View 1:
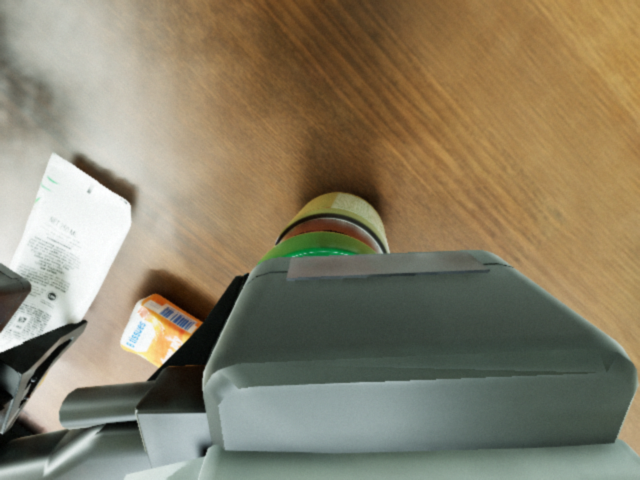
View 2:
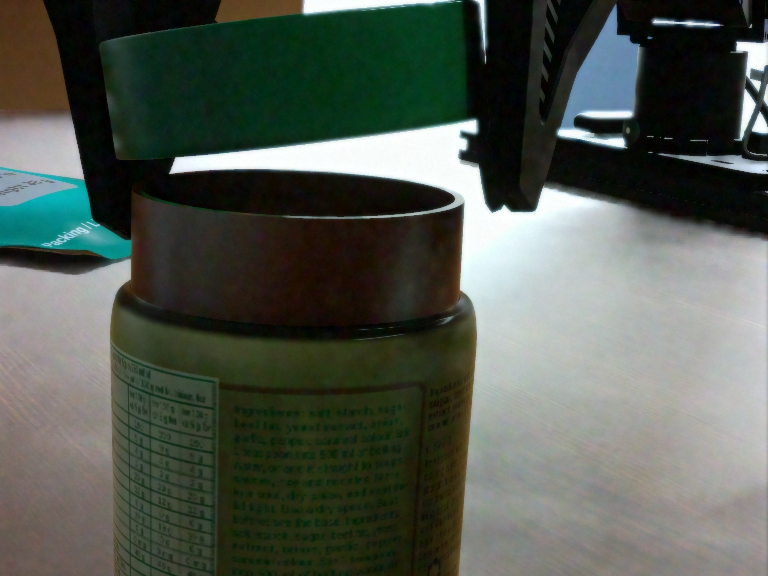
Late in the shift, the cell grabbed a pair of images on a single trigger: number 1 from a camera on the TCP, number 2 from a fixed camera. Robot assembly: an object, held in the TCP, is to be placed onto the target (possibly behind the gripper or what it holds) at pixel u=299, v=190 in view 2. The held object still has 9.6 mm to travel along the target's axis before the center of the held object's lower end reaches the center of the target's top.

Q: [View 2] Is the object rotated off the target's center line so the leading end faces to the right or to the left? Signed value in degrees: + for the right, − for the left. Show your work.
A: Leading end at (304, 136)
20 mm back along its center line: (290, 22)
If it were straight, that would be at (307, 22)
The difference has a component of 17.3 px to the left
At about 5.72 px/mm, that's 17.3 / 5.72 = 3.0 mm
Its tail end leans asin(3.0 / 20) = 9° that way, so its leading end points to the right
Final answer: 9

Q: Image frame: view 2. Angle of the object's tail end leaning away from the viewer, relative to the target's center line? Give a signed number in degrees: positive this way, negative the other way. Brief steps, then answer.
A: If it were straight, the object would be seen about 84° from end-on
It's seen about 88° from end-on
Its tail end leans 88 - 84 = 4° away from the viewer, so its leading end points toward the viewer
Final answer: 4

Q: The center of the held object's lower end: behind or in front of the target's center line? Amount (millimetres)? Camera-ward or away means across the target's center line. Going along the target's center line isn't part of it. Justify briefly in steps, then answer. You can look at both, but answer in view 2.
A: View 2: leading end at (304, 136), target at (299, 190)
View 1: leading end at (321, 301), target at (324, 288)
Let g be the gap along the axis, d the offset away from view 2's camera, and s the offset to the right in view 2
s ≈ 0.5 mm
In view 2 it looks 9.7 mm out along the axis: 0.99 g + 0.14 d = 9.7
In view 1 it looks 5.8 mm out along the axis: 0.49 g + 0.71 d + 0.51 s = 5.8
Solving: g = 9.6 mm, d = 1.2 mm
Final answer: behind, 1.2 mm
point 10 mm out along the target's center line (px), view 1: (321, 299)
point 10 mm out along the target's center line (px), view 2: (301, 134)
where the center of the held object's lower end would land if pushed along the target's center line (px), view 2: (302, 190)
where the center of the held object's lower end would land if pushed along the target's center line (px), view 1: (324, 291)
